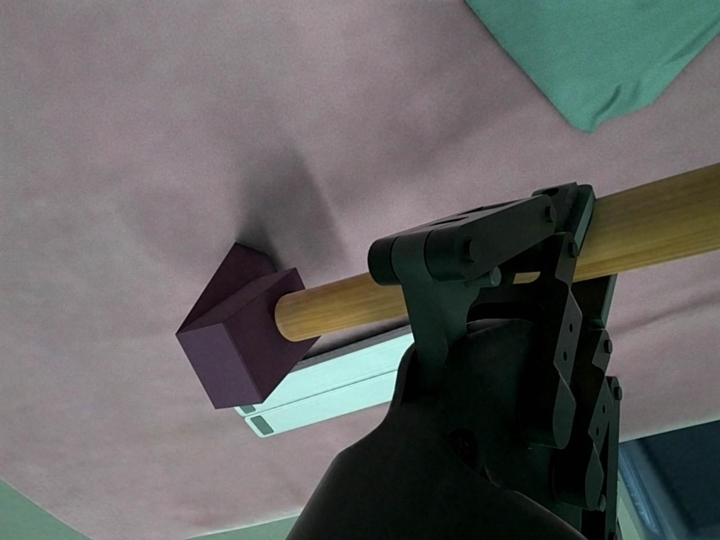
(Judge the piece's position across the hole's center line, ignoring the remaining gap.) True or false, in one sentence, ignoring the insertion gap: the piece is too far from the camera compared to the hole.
False, it is not too far from the camera.

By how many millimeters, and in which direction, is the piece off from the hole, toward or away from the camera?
14 mm toward the camera

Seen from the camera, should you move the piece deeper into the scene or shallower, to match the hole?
Deeper

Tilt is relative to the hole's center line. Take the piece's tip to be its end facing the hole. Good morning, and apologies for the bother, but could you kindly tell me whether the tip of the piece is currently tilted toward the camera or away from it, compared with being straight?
Away

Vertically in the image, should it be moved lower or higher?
Higher

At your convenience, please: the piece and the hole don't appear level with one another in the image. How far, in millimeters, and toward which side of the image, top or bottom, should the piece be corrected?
Toward the top, 2 mm

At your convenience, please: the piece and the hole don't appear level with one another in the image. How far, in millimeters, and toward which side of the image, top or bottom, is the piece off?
Toward the bottom, 2 mm
